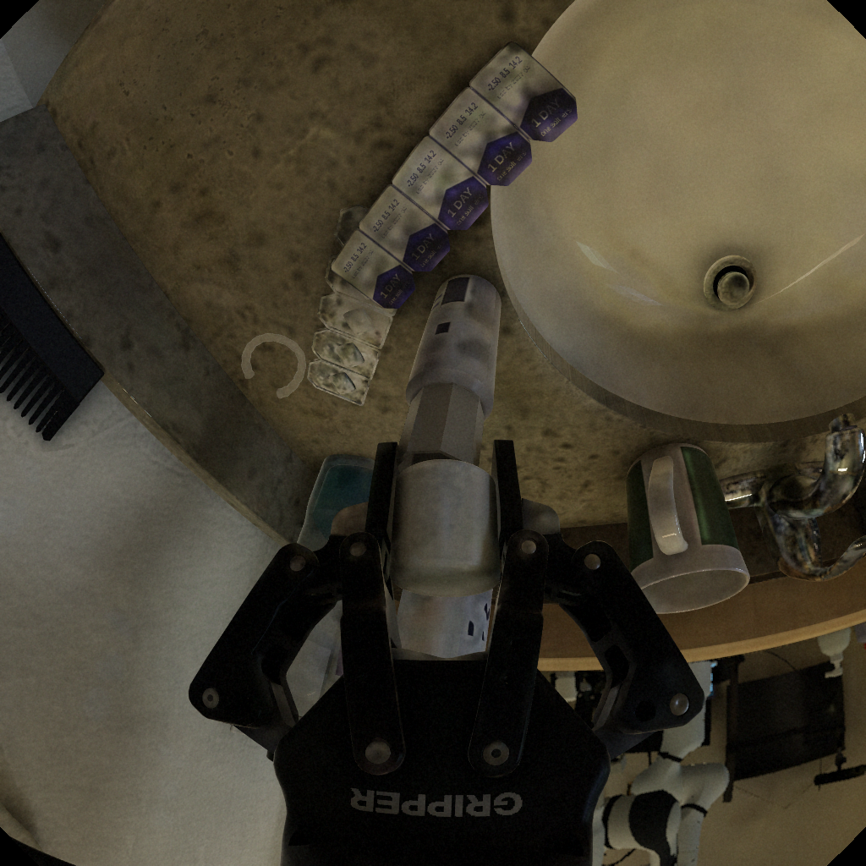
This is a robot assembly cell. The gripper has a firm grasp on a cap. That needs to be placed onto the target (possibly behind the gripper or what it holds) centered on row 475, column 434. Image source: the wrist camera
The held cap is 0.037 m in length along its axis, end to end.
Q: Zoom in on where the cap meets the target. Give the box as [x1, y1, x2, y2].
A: [370, 430, 590, 650]
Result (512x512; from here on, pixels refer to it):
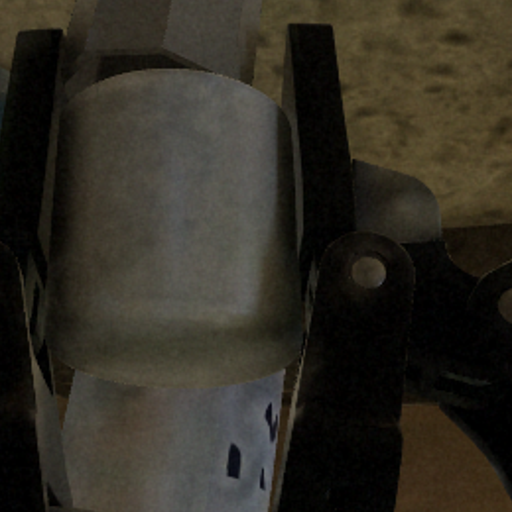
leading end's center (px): (174, 127)
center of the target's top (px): (148, 106)
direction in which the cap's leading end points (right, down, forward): [0.04, -0.77, 0.63]
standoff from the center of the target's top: 1.9 mm
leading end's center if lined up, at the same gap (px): (146, 117)
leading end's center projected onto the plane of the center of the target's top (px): (176, 117)
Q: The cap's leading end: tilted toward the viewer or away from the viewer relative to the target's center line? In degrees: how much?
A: 0°
